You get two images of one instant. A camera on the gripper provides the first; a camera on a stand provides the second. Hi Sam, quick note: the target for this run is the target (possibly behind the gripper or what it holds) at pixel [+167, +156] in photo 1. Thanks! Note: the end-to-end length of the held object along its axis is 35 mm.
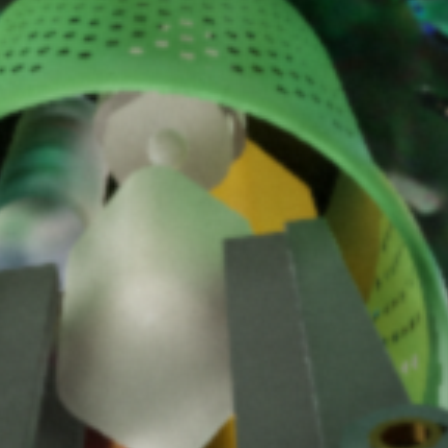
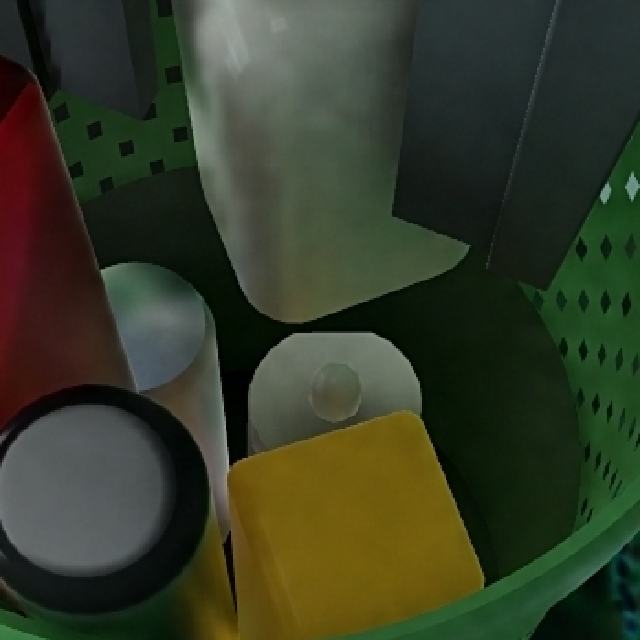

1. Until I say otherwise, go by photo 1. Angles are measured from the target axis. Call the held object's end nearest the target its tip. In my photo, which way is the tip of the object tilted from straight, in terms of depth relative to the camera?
Toward the camera

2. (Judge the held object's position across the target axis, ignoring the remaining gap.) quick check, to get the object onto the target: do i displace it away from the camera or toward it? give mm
toward the camera, 2 mm

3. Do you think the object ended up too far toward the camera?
No
